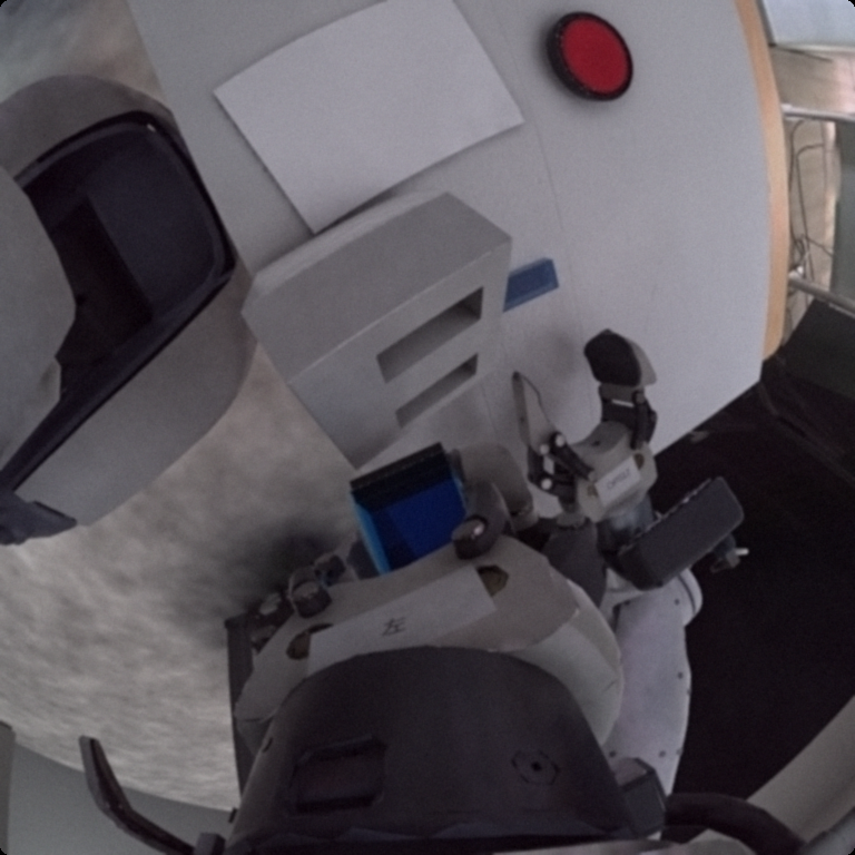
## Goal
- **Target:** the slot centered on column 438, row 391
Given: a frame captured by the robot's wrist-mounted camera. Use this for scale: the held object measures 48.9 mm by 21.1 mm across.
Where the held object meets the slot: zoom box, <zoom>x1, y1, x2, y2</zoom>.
<zoom>130, 240, 500, 610</zoom>
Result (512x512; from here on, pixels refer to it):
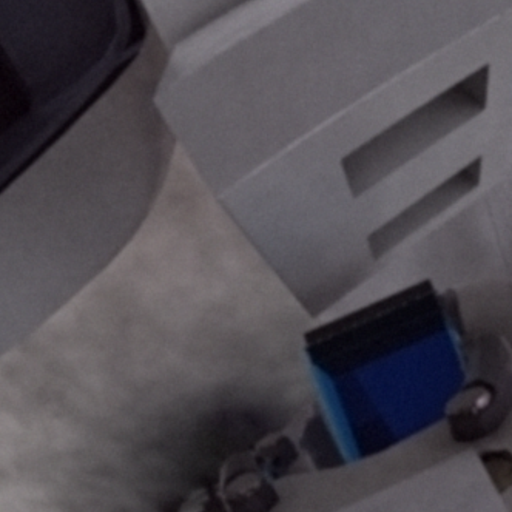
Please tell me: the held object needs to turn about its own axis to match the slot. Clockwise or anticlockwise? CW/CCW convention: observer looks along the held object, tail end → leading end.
clockwise
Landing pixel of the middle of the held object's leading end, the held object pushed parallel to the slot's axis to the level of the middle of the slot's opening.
x=342, y=277
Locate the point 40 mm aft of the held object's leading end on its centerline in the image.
x=411, y=419
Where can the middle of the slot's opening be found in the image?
x=427, y=208
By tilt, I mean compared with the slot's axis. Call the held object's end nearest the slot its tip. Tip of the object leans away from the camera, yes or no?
Yes
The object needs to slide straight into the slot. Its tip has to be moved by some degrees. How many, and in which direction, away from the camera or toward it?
13 degrees, toward the camera.
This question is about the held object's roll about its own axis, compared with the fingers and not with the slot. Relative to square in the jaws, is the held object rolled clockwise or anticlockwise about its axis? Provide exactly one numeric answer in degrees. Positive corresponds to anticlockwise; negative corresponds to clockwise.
-1
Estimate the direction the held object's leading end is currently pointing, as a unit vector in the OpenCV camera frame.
[-0.34, -0.78, 0.52]
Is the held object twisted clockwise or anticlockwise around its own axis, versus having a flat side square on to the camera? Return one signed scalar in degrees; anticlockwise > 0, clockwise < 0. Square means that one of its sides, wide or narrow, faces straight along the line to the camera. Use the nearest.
7
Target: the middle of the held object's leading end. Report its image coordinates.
x=371, y=314
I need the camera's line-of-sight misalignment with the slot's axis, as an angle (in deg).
68 deg
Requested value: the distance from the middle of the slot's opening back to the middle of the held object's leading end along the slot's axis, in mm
18 mm
